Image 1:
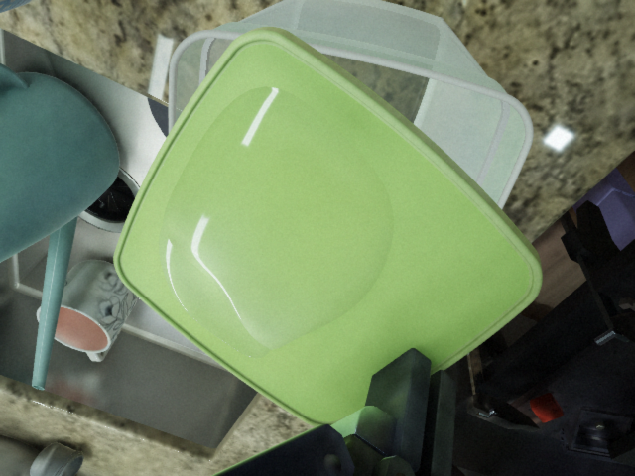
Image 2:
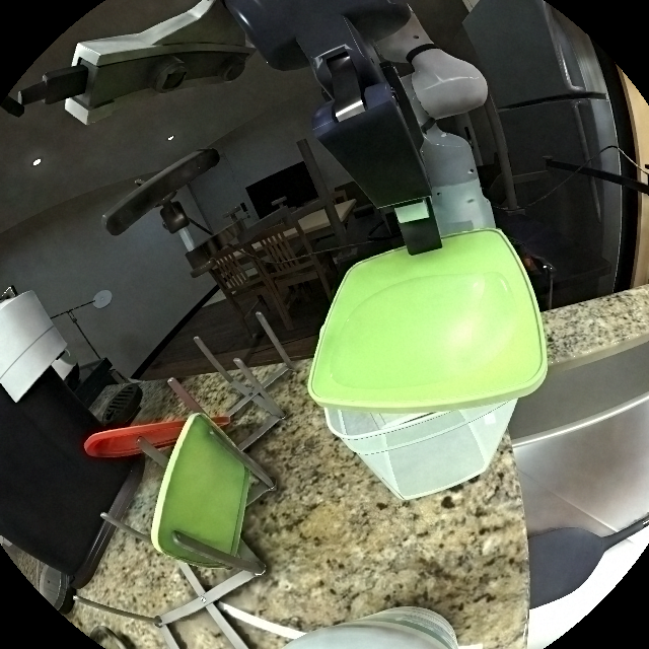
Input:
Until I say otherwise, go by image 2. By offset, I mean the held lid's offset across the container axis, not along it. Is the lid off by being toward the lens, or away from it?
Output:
Toward the lens, 1 mm.
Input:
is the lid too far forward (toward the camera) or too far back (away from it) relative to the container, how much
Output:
too far forward, 1 mm
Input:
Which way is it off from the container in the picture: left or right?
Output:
Right
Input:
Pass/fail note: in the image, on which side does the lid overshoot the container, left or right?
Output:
Right
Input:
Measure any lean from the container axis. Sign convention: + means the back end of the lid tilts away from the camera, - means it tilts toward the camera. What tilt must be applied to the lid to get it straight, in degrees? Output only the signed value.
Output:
+10
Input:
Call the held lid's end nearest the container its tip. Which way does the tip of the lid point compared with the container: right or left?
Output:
Right
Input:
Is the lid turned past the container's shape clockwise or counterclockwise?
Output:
clockwise
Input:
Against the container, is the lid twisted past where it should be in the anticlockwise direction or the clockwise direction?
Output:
clockwise
